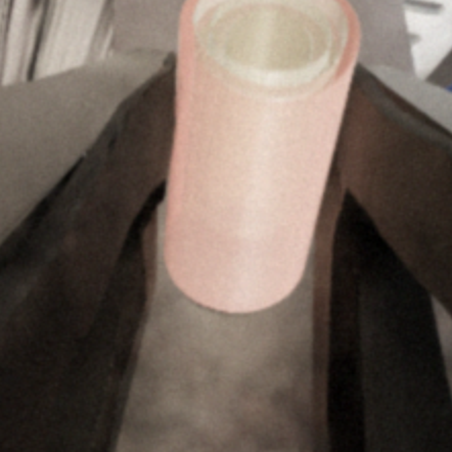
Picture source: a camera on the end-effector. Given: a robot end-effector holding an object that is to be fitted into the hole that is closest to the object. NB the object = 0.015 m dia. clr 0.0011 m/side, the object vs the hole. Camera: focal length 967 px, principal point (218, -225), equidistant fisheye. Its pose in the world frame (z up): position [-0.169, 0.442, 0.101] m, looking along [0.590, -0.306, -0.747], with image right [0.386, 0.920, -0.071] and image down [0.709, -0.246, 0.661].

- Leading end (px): (234, 252)
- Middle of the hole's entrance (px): (235, 248)
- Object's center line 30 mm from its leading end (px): (265, 68)
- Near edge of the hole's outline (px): (247, 311)
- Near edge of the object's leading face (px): (248, 312)
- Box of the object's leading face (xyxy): [164, 196, 305, 312]
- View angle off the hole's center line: 21°
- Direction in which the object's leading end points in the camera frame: [-0.07, 0.86, 0.50]
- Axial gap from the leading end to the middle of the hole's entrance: 15.8 mm
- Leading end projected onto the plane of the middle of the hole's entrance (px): (243, 296)
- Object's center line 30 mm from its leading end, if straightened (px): (210, 123)
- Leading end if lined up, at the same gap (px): (225, 199)
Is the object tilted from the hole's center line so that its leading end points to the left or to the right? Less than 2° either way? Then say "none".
Left
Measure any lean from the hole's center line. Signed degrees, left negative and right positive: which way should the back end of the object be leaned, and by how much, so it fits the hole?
-10°
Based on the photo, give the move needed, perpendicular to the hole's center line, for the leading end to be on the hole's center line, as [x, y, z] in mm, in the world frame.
[-0.4, -1.3, -6.4]
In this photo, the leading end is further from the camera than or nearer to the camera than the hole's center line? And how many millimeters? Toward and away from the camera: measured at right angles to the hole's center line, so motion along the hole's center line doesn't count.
Nearer, 6.5 mm
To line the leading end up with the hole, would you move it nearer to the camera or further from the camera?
Further
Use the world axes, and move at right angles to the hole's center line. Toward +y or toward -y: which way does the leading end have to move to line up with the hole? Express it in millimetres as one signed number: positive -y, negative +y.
1.3
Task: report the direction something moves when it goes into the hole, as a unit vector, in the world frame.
[0.95, -0.31, 0.00]
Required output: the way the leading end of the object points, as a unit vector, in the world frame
[0.88, -0.43, 0.20]
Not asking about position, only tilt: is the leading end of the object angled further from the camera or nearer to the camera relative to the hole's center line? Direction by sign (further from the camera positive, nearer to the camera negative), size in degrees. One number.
-9
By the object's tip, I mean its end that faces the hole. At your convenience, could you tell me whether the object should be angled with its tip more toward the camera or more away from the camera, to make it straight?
Away
